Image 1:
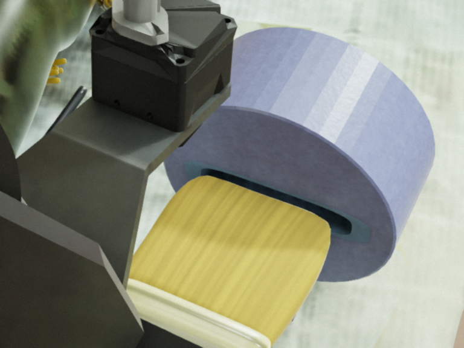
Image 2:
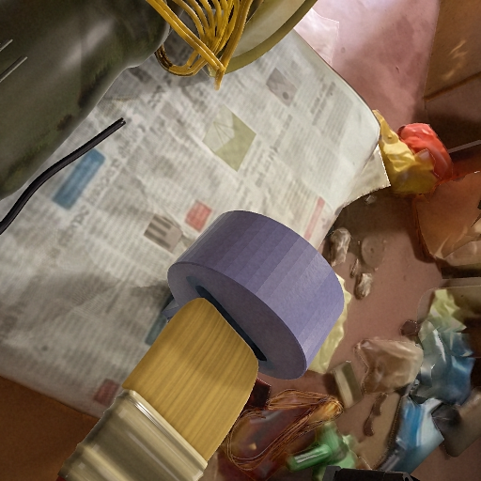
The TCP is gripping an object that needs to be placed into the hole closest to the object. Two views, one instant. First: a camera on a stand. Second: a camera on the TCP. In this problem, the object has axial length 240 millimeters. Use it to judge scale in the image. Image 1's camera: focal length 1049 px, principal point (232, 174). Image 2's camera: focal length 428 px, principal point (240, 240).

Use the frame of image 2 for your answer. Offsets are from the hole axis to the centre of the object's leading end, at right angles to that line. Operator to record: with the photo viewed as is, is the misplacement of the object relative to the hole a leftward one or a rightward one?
Rightward

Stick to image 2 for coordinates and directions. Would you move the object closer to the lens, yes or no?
No

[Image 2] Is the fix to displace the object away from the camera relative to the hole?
Yes

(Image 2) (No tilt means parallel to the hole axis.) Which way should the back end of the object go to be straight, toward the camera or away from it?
Away from the camera, by 7°.

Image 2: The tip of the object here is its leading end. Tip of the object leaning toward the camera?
No

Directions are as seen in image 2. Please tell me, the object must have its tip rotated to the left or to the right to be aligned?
To the right.
